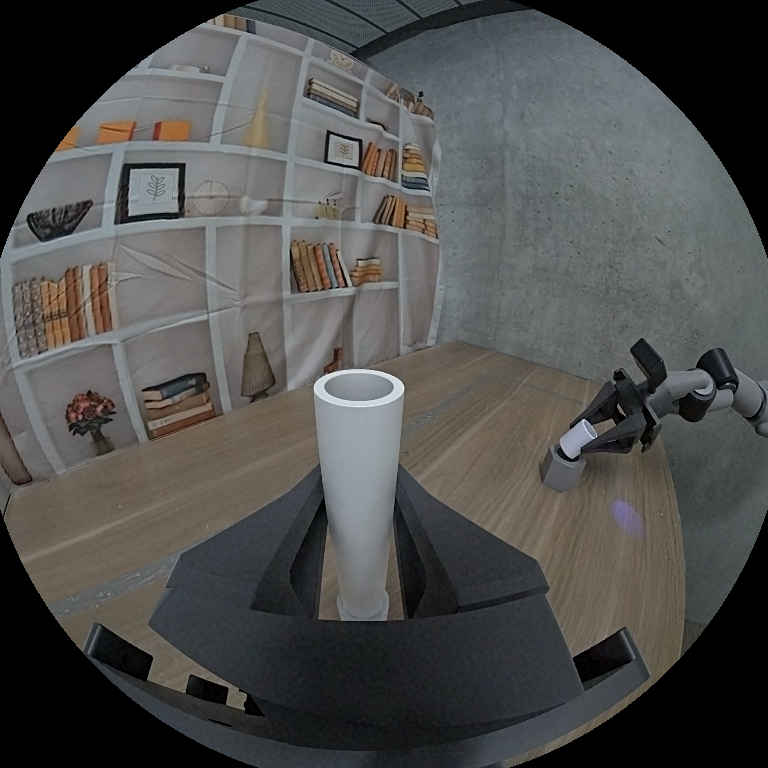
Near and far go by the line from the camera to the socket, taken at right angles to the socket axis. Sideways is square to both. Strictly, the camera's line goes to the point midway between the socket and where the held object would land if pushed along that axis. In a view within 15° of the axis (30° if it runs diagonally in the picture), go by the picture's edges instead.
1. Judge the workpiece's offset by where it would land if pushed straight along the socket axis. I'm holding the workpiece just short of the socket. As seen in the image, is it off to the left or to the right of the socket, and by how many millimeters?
To the left, 5 mm
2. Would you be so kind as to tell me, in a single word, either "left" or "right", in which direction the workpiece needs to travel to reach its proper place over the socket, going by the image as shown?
right
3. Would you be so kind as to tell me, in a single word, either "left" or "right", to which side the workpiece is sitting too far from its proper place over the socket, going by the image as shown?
left
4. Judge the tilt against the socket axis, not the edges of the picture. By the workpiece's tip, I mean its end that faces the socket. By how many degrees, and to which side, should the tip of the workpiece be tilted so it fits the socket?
29° to the right
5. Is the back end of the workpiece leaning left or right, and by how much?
Right, 29°
